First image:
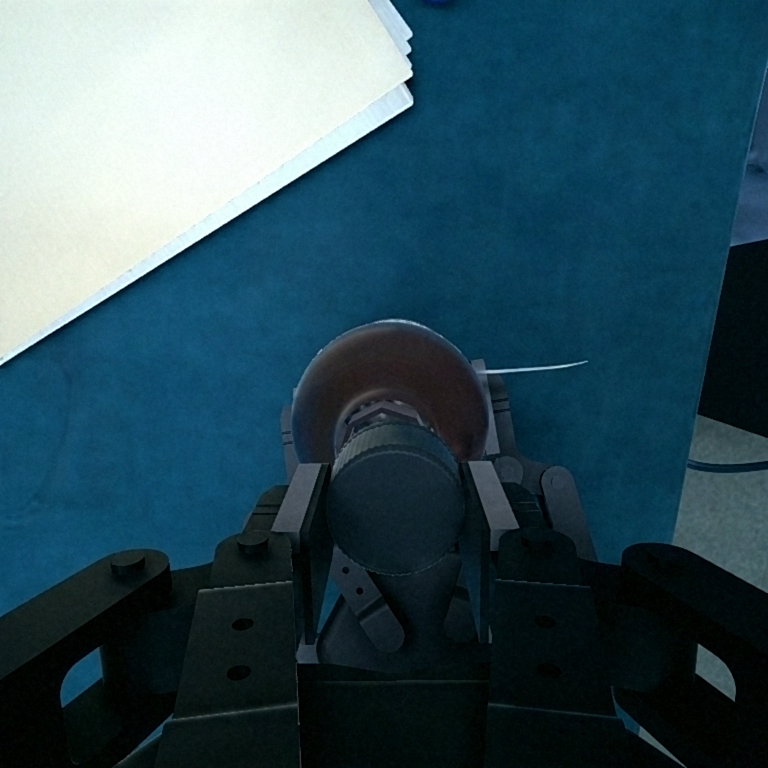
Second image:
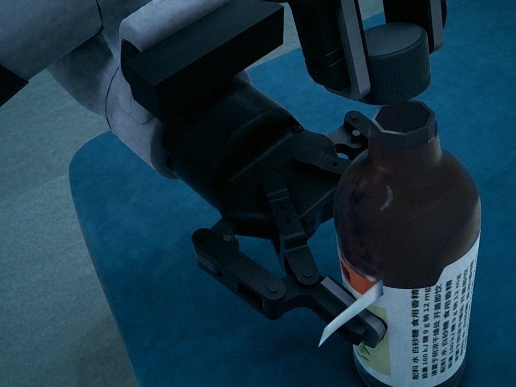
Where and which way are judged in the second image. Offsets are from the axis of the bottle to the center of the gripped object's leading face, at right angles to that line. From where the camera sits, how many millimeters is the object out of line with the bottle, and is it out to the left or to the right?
4.1 mm, to the left
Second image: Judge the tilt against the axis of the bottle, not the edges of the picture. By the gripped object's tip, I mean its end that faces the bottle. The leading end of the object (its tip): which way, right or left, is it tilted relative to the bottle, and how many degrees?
Right, 5°
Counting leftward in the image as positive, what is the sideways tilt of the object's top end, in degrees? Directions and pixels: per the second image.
5°
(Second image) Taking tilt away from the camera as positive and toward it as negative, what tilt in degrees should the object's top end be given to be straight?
-5°
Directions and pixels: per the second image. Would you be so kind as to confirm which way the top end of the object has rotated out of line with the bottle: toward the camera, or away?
Away
